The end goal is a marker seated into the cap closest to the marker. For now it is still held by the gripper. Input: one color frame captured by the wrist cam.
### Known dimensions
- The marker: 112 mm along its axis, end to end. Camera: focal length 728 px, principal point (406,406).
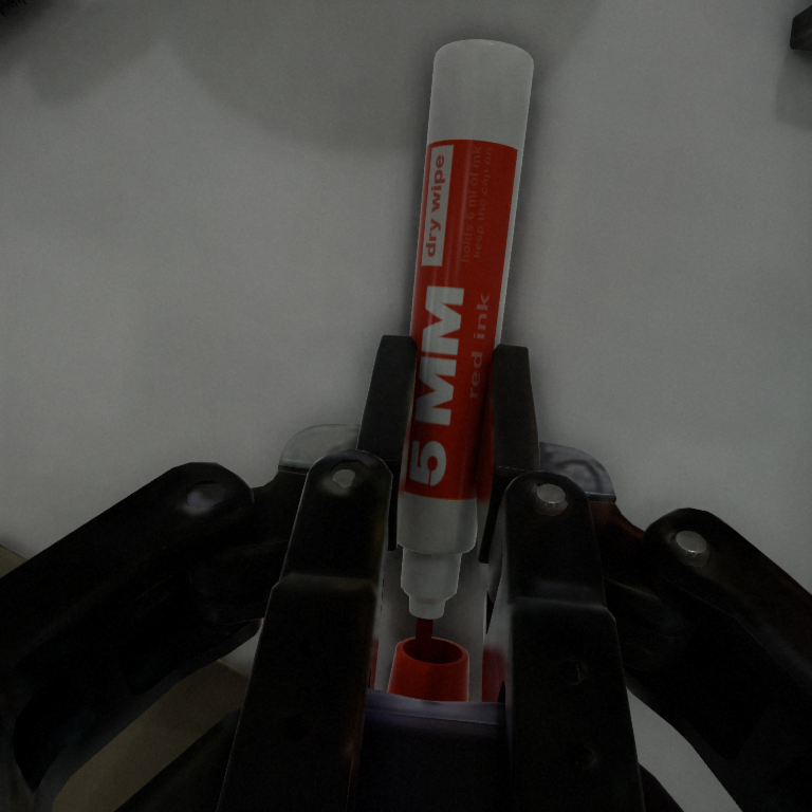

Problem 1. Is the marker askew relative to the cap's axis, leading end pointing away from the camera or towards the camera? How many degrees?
2° away
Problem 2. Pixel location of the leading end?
(423,641)
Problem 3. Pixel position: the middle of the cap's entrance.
(432,650)
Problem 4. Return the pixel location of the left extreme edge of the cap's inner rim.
(402,646)
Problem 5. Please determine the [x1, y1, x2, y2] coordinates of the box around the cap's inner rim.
[402, 638, 462, 663]
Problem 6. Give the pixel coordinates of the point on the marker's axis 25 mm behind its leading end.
(435,519)
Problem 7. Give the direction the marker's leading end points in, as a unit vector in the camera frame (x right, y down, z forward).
[-0.10, 0.99, 0.11]
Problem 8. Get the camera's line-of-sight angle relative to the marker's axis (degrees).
66
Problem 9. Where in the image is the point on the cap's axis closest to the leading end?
(433,639)
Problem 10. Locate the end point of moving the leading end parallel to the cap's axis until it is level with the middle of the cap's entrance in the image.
(421,652)
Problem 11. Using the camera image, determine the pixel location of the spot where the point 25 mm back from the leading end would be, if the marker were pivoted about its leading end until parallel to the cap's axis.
(435,518)
